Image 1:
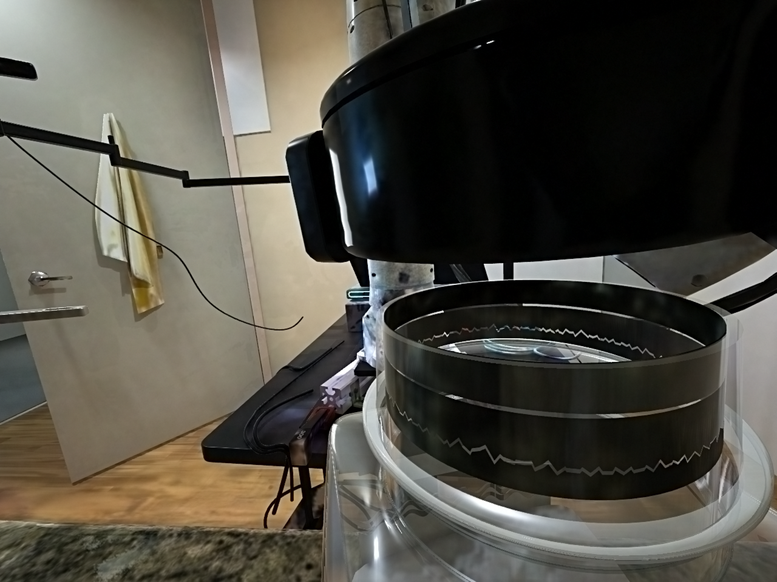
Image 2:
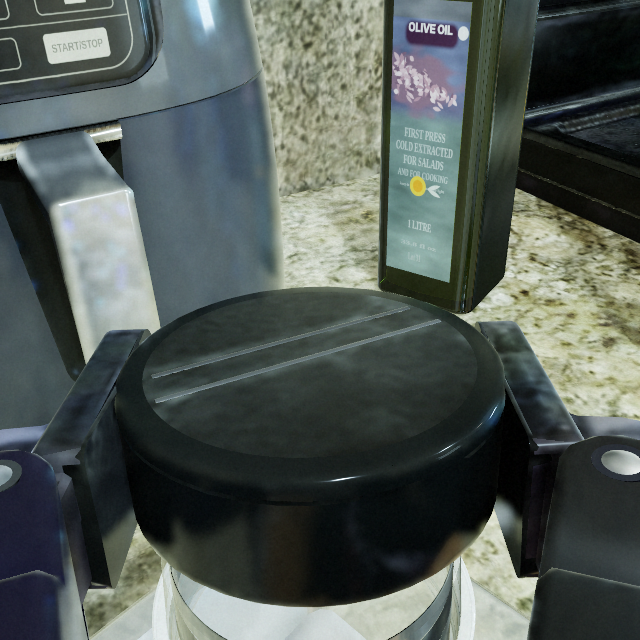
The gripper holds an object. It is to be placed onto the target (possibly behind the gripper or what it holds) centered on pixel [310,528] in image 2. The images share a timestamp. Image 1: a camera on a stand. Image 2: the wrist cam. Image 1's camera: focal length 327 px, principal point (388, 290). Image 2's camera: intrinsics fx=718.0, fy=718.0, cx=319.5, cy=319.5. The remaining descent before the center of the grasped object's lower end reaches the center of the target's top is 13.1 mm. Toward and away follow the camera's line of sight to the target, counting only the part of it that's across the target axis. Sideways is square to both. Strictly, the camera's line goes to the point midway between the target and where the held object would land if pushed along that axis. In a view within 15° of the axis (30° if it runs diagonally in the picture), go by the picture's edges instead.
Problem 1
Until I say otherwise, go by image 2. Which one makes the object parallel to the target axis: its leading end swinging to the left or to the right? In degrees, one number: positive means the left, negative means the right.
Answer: 0
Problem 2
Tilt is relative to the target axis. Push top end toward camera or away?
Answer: toward
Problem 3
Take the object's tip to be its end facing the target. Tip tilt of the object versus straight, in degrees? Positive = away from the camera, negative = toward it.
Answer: -6°
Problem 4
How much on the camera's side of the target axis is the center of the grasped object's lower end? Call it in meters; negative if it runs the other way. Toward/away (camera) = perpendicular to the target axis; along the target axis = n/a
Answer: -0.0001
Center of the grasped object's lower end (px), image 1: (517, 223)
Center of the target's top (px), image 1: (524, 304)
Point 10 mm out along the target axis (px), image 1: (524, 242)
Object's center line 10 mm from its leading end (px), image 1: (515, 154)
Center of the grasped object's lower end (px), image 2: (314, 468)
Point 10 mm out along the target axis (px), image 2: (308, 484)
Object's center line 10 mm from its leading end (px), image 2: (312, 414)
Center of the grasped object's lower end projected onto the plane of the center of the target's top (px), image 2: (316, 528)
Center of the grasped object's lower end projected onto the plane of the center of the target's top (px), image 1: (517, 304)
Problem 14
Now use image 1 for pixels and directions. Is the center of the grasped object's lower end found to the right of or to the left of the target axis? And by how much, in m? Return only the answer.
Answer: 0.0010 m left
